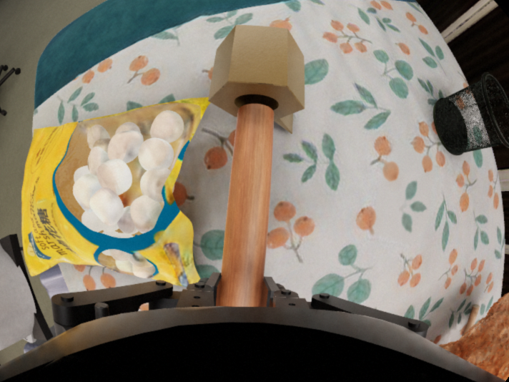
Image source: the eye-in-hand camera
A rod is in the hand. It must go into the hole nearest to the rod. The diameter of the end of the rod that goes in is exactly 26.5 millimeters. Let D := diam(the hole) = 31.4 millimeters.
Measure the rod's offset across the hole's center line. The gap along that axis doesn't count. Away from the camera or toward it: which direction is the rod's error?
Away from the camera.
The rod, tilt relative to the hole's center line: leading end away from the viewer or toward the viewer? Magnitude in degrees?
away, 7 degrees
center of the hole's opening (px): (256, 104)
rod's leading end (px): (256, 112)
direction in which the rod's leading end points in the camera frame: [0.08, -0.99, 0.13]
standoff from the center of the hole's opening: 4 mm
